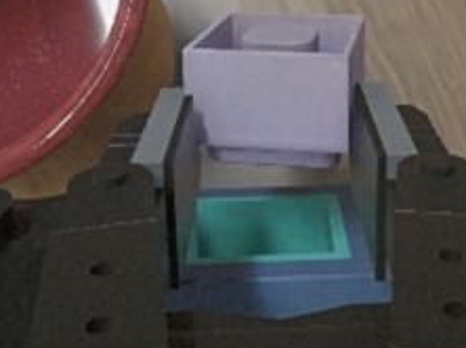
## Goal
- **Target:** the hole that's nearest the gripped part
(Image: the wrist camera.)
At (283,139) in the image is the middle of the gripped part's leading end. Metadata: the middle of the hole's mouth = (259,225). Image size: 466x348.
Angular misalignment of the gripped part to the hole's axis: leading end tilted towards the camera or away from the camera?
away

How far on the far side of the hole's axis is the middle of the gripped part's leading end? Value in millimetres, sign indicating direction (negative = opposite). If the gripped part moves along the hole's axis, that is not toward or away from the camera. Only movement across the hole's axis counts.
-12

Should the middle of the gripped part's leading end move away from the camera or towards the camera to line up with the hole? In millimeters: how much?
12 mm away

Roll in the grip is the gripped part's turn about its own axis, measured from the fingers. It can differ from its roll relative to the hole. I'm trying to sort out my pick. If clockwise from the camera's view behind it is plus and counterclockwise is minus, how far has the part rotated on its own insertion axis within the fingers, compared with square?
13°

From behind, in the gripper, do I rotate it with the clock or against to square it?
against

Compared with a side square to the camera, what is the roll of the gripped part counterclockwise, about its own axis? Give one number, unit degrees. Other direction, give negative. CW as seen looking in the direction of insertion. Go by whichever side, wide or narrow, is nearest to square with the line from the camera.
-12

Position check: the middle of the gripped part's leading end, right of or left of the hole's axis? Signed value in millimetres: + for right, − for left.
6

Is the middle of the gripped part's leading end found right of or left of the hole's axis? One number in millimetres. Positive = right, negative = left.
6

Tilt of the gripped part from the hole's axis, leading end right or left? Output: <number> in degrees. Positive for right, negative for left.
0

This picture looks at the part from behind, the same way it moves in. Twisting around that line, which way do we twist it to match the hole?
Counterclockwise.

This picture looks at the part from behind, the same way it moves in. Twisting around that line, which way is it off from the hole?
Clockwise.

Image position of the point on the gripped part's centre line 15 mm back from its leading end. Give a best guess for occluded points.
(282,72)

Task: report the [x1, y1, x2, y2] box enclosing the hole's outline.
[178, 198, 335, 258]

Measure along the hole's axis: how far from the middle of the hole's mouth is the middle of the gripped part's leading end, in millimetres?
23 mm

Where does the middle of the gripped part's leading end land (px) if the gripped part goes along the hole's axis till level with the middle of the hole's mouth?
(285,245)

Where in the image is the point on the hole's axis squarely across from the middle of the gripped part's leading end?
(256,126)
